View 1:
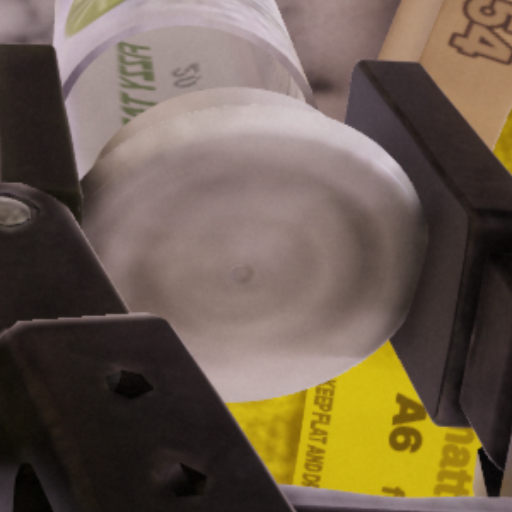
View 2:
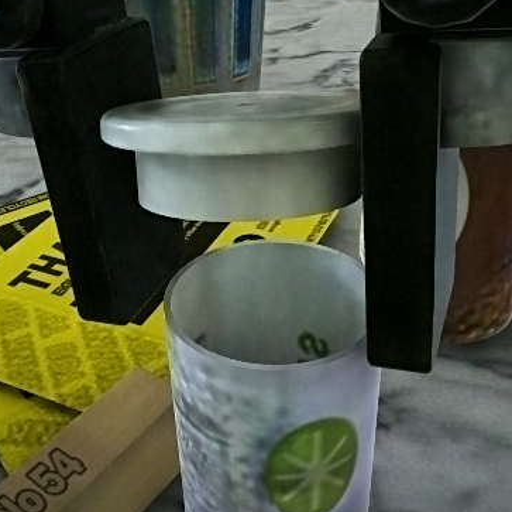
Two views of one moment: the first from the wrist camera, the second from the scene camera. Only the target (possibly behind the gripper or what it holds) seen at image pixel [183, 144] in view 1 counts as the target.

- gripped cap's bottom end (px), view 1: [221, 199]
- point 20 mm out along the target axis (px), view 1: [196, 227]
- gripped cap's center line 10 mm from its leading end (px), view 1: [239, 267]
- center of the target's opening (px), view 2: [273, 296]
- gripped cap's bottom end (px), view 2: [249, 193]
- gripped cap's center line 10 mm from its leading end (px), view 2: [246, 111]
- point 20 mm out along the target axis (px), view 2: [272, 161]
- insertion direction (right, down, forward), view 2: [0.06, 0.87, 0.49]
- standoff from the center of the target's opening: 15.9 mm
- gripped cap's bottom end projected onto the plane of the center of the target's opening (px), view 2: [251, 297]
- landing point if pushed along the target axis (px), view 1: [209, 135]
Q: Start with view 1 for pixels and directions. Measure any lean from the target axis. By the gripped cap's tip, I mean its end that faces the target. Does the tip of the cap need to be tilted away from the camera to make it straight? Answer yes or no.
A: yes
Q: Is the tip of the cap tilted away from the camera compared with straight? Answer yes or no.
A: no
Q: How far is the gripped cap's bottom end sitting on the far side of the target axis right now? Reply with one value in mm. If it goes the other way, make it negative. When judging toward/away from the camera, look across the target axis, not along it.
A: -0.6
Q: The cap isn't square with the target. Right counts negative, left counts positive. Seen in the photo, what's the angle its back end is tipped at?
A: -2°
